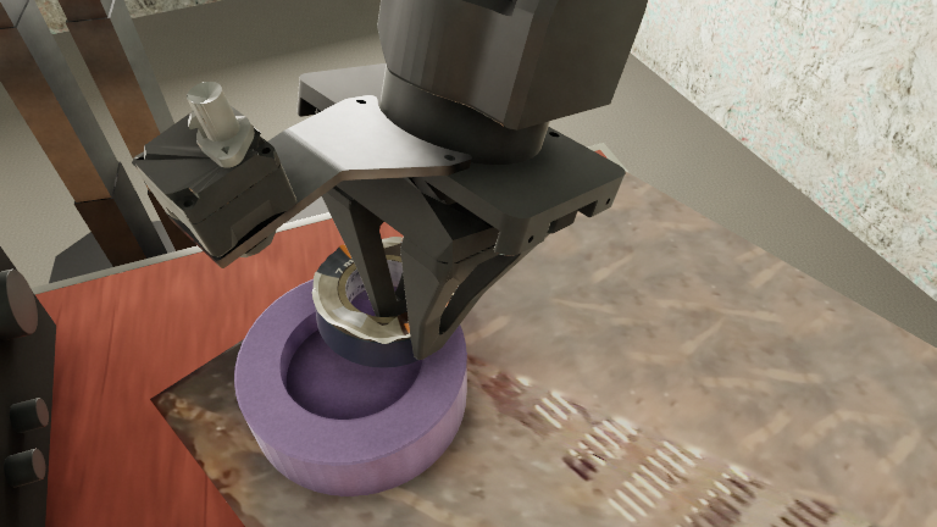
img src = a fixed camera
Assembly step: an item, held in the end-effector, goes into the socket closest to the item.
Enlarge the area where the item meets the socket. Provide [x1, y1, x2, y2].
[160, 80, 560, 480]
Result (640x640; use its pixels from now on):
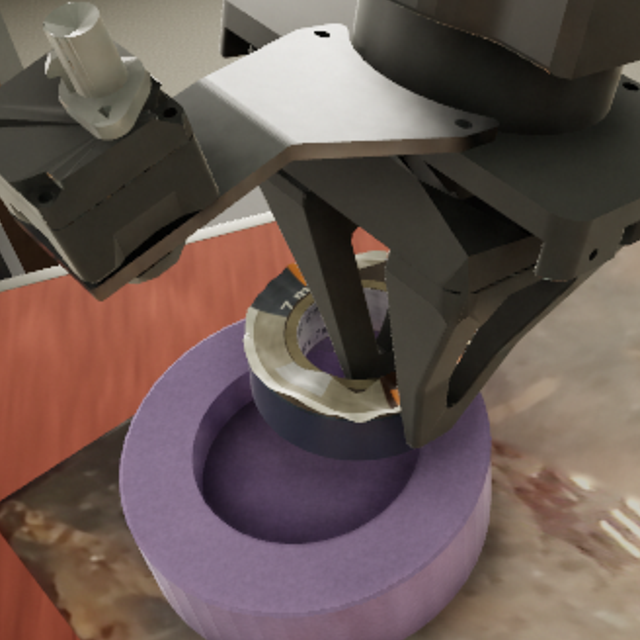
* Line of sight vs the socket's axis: 35 degrees
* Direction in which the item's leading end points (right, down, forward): [-0.09, 0.70, 0.70]
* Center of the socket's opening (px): x=307, y=440

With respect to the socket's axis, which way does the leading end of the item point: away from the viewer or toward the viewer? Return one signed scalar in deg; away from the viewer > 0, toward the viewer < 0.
-2

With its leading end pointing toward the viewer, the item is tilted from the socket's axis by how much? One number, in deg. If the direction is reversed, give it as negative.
2

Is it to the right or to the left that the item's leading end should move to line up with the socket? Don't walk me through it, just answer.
Left

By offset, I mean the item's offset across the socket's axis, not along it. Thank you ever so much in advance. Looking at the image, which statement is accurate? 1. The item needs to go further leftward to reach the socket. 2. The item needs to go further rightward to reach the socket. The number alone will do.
1

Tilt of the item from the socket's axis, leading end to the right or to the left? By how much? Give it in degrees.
6 degrees left

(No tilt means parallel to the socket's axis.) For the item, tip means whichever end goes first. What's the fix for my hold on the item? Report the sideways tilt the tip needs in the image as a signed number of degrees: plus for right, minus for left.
6°

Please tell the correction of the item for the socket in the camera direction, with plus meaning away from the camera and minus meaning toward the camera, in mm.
-15 mm

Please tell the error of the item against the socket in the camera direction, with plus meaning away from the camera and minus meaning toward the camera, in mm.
+15 mm
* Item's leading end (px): x=360, y=373
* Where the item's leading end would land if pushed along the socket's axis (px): x=362, y=386
